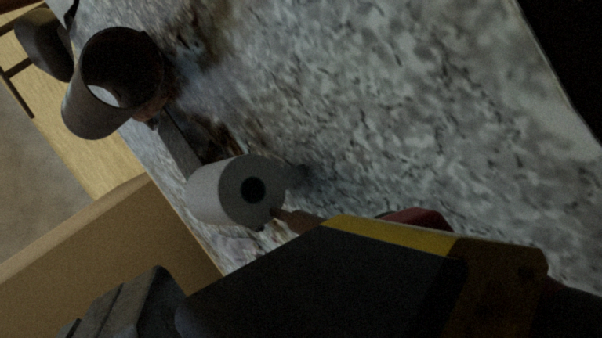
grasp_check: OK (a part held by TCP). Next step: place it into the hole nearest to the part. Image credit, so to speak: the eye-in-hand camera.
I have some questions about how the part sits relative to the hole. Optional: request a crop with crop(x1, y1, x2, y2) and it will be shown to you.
crop(210, 150, 310, 250)
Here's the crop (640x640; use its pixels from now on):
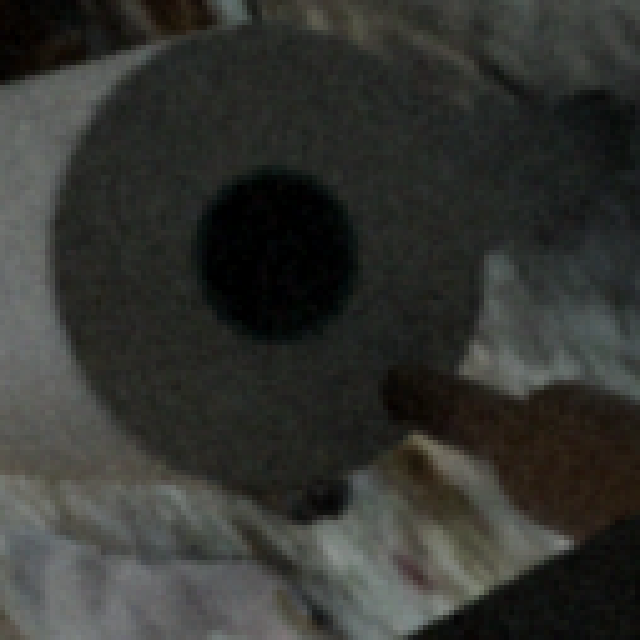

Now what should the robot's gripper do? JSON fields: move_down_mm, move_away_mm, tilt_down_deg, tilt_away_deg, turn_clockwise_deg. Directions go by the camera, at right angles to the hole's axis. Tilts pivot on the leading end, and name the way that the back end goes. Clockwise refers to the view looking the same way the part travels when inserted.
{"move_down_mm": -9.5, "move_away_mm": -7.1, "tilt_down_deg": -9, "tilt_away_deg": 3, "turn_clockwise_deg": 0}
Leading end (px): [378, 380]
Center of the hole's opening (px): [276, 255]
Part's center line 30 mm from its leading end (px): [551, 449]
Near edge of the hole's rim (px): [201, 258]
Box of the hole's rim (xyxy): [202, 176, 349, 334]
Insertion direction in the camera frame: [-0.48, 0.08, 0.87]
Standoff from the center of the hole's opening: 1 mm
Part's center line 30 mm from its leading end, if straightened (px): [575, 377]
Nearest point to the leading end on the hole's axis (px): [280, 254]
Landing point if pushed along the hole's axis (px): [374, 380]
